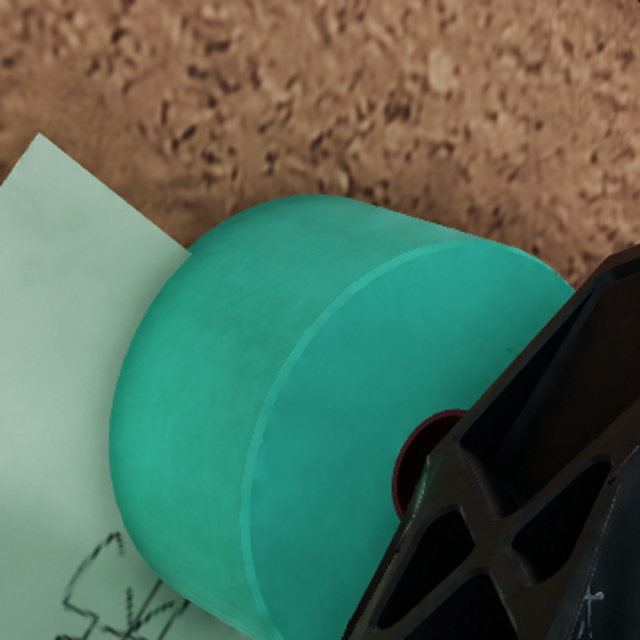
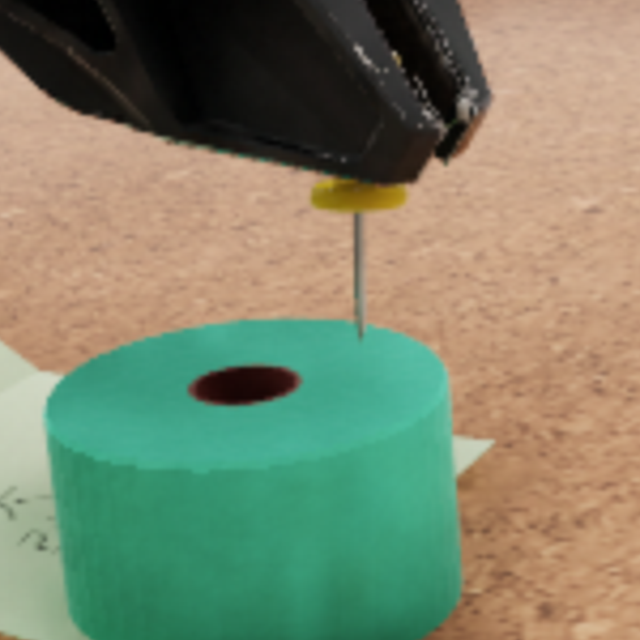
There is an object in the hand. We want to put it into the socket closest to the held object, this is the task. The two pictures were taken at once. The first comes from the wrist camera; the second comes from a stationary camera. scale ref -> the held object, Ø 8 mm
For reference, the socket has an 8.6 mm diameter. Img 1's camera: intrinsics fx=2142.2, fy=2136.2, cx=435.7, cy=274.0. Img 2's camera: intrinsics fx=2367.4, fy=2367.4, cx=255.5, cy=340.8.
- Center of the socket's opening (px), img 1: (445, 473)
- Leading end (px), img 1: (505, 348)
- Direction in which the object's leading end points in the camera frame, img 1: [-0.48, -0.15, 0.86]
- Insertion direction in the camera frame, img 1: [-0.61, -0.20, 0.76]
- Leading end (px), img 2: (361, 342)
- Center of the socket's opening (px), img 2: (244, 384)
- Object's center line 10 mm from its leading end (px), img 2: (359, 221)
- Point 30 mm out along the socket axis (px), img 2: (210, 30)
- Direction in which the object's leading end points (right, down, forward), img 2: [0.03, 0.98, 0.18]
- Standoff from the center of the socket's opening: 3.4 mm
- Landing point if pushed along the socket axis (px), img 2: (364, 381)
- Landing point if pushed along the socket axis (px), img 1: (474, 337)
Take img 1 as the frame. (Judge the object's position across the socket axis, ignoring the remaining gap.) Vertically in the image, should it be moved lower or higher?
Lower
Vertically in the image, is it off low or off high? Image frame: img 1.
High
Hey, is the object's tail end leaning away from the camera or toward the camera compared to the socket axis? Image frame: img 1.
Toward
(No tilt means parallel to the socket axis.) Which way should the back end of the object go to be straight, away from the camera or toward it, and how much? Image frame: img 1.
Away from the camera, 10 degrees.
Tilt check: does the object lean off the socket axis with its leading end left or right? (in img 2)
Left
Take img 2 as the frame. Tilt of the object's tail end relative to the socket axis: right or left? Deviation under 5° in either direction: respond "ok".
ok
